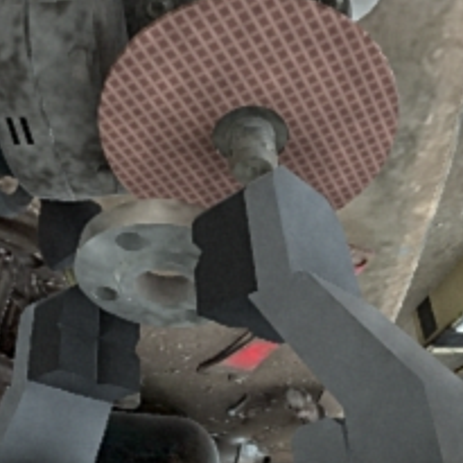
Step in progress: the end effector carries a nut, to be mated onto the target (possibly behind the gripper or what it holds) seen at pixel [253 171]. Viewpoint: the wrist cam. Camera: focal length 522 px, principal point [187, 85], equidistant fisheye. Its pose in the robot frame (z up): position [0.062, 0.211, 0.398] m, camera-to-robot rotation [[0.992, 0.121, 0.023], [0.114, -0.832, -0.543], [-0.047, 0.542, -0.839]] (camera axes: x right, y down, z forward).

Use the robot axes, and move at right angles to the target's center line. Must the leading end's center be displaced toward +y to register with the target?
yes

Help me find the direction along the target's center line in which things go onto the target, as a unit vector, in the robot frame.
[0.00, 0.00, -1.00]

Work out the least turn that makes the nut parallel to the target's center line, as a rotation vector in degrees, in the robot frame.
[-1, 0, 0]

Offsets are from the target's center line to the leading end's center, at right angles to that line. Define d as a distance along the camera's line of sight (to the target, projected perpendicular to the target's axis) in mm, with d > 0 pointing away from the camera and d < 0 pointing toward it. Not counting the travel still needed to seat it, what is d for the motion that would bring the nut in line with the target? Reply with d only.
-3.4

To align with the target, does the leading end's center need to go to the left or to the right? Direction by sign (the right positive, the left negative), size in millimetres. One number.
15.3
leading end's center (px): [166, 259]
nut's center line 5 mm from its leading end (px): [164, 282]
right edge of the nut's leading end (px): [255, 260]
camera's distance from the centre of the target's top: 10.0 cm
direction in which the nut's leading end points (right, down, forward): [0.05, -0.55, 0.83]
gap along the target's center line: 18.8 mm
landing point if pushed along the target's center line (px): [173, 183]
